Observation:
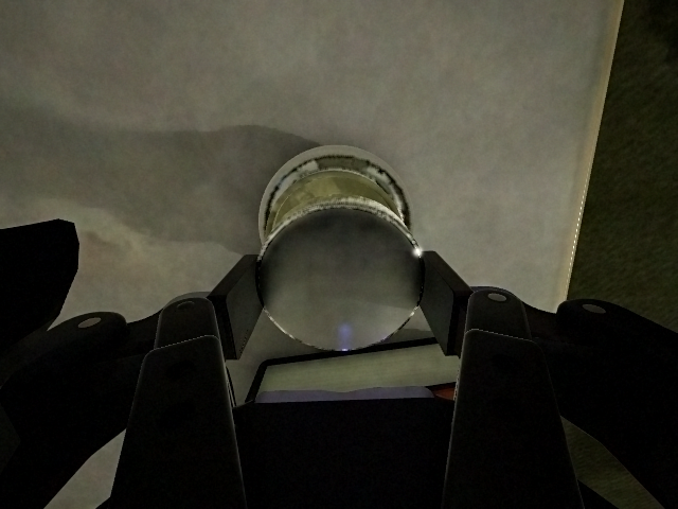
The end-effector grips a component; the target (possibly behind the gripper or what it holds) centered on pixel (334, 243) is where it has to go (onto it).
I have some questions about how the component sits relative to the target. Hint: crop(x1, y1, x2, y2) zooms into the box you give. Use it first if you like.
crop(220, 120, 470, 370)
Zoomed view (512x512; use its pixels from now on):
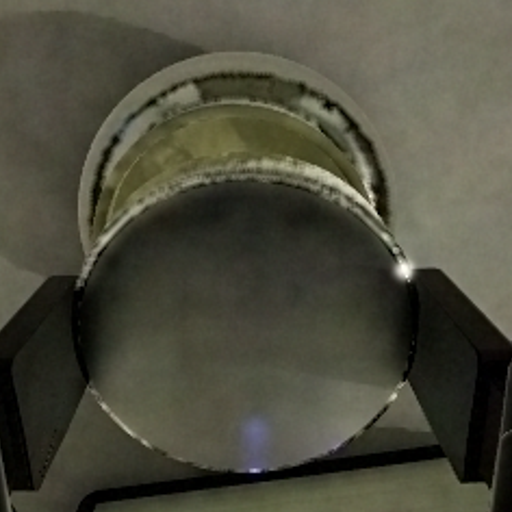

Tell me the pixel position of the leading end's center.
(245, 308)

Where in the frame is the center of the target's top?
(234, 253)

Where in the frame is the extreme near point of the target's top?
(243, 103)

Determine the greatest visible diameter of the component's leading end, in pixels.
317 px

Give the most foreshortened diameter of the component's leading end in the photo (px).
280 px

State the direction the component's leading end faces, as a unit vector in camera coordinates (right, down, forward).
[0.00, -0.42, 0.91]

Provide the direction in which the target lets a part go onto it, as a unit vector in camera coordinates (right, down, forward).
[0.02, -0.34, 0.94]

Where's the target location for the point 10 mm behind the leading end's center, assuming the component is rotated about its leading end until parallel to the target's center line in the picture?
(244, 329)

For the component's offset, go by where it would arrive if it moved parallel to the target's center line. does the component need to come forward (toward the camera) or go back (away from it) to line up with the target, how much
forward, 8 mm

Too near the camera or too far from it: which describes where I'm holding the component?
Too far from it.

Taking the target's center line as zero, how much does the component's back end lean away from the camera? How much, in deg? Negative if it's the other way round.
5

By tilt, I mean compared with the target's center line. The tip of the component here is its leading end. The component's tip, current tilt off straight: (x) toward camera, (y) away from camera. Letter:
x

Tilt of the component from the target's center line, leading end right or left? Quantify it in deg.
left, 2°
